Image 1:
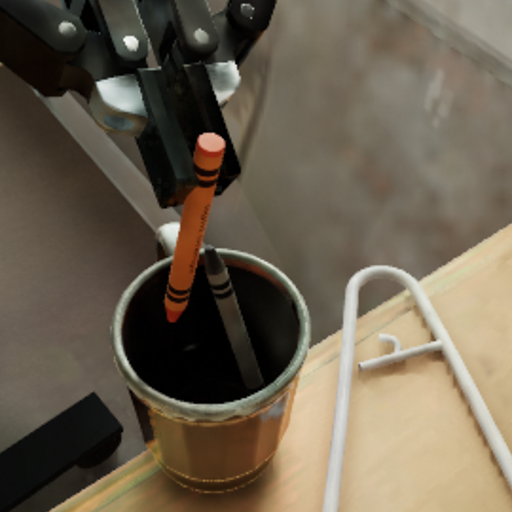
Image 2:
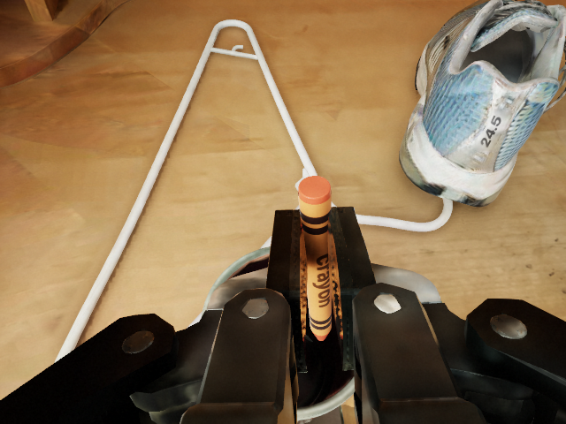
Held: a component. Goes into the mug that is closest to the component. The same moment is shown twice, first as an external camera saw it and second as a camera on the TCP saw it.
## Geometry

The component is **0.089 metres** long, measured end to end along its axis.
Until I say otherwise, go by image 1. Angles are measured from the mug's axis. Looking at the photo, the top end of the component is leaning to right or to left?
right

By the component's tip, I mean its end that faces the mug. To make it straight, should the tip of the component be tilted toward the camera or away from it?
The tip should be tilted 2° toward the camera.

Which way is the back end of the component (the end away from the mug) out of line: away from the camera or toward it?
Toward it

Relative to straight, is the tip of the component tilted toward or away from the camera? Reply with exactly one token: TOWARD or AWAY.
AWAY

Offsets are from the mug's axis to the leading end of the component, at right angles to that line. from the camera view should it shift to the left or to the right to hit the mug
to the right

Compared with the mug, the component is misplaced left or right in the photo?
Left

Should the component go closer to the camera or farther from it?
Closer

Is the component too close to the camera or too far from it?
Too far
